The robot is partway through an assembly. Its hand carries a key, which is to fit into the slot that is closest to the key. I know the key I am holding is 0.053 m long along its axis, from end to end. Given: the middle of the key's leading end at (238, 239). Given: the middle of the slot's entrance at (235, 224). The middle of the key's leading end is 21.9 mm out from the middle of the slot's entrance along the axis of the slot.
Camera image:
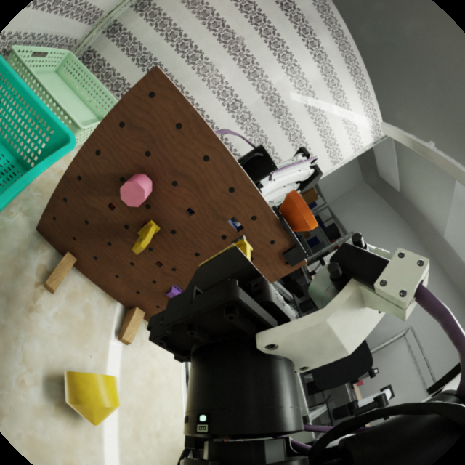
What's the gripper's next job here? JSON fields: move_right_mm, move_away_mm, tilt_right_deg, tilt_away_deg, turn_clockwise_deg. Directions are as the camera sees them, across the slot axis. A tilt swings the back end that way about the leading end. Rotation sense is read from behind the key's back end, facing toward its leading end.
{"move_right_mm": -0.3, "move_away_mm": -4.6, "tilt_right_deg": 5, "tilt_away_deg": -1, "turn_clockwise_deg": 0}
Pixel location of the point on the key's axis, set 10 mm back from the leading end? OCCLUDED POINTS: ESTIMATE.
(237, 245)
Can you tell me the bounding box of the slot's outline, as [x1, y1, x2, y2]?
[227, 216, 244, 232]
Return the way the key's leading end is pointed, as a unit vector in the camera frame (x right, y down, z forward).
[0.04, -0.55, 0.83]
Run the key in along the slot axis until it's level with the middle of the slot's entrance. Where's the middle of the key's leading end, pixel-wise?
(236, 228)
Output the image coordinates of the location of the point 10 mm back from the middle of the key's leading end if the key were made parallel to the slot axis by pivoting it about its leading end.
(238, 245)
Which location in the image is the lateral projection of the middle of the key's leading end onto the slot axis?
(237, 236)
